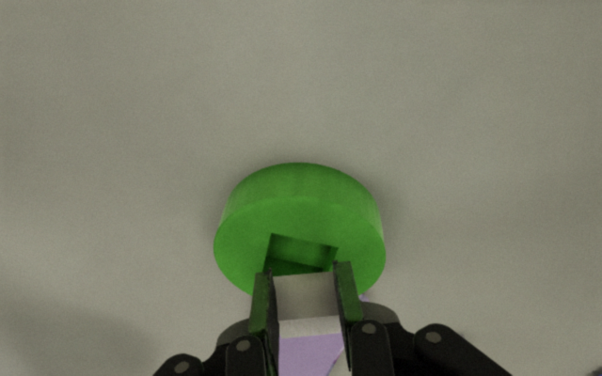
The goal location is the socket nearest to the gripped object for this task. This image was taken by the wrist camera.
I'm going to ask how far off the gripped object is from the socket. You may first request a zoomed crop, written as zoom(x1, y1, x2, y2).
zoom(250, 160, 440, 350)
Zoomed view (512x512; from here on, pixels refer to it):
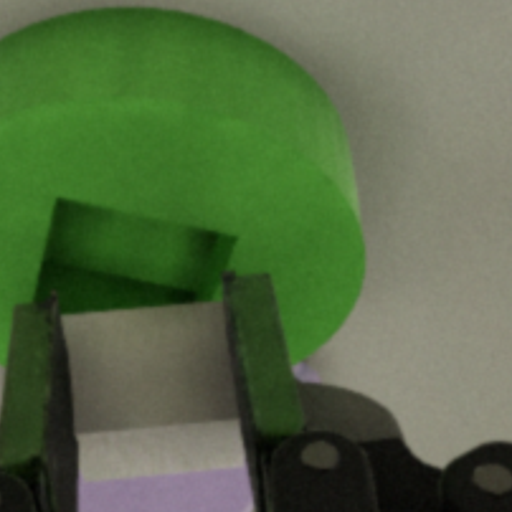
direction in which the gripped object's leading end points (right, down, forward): [-0.09, -0.79, 0.60]
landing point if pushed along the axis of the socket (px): [151, 280]

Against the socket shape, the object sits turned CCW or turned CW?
CCW

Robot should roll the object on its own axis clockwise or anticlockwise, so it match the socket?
clockwise

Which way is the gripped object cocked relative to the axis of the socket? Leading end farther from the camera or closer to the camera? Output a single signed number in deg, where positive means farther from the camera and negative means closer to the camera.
-13
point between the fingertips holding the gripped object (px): [146, 339]
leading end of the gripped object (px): [147, 338]
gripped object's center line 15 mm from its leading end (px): [155, 421]
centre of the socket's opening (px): [130, 273]
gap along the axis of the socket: 13.3 mm

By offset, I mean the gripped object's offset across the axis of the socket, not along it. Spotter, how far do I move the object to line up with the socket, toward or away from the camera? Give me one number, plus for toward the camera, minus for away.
+1.7 mm

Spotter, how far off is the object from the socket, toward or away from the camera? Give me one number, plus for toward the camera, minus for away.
-1.7 mm
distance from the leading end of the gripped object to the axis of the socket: 4.5 mm
